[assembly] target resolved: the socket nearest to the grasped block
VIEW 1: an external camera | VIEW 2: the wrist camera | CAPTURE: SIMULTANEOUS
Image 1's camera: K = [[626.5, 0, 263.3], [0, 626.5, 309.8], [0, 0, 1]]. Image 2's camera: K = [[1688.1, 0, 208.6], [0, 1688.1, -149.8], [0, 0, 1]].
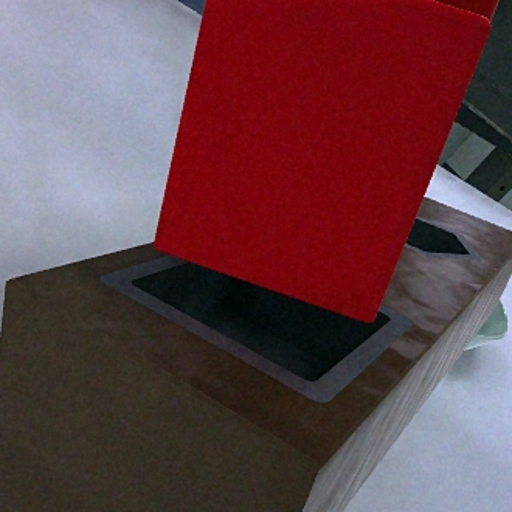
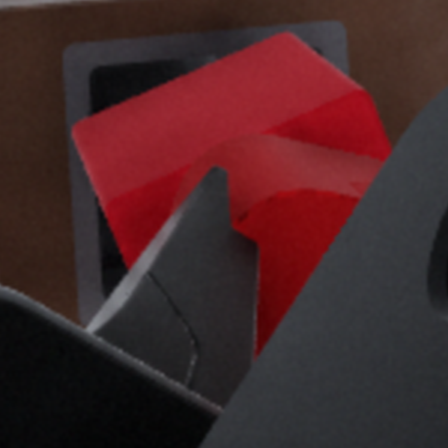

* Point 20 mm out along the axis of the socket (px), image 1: (307, 179)

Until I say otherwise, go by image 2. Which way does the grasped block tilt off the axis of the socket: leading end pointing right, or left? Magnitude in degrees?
0°

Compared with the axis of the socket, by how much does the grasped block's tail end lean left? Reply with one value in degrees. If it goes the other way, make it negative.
0
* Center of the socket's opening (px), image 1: (270, 301)
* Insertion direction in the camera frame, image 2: [-0.17, -0.06, 0.98]

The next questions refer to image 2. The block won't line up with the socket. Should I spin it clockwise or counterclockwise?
Spin it 19° clockwise.

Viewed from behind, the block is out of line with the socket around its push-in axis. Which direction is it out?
Counterclockwise

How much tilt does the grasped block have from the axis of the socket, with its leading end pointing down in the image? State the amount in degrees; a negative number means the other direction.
0
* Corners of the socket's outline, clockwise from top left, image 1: (127, 281), (241, 245), (393, 318), (312, 384)
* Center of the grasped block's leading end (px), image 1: (281, 252)
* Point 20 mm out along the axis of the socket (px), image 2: (243, 215)
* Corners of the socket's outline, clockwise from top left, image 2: (88, 67), (323, 45), (335, 276), (103, 303)

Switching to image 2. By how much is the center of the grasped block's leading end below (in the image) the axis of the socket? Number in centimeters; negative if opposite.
-0.06
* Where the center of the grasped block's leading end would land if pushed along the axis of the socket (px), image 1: (266, 299)
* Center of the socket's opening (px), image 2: (214, 173)
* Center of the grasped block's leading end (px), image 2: (224, 185)

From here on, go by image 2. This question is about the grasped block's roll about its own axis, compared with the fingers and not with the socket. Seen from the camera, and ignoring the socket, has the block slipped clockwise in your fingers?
Yes

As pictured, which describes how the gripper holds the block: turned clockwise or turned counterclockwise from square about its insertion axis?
It's held turned clockwise from square.
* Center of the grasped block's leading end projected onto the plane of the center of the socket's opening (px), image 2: (213, 169)

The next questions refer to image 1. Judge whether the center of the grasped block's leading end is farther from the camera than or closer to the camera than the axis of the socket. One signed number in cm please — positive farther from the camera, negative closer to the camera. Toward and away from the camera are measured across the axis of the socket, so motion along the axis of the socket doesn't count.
0.02
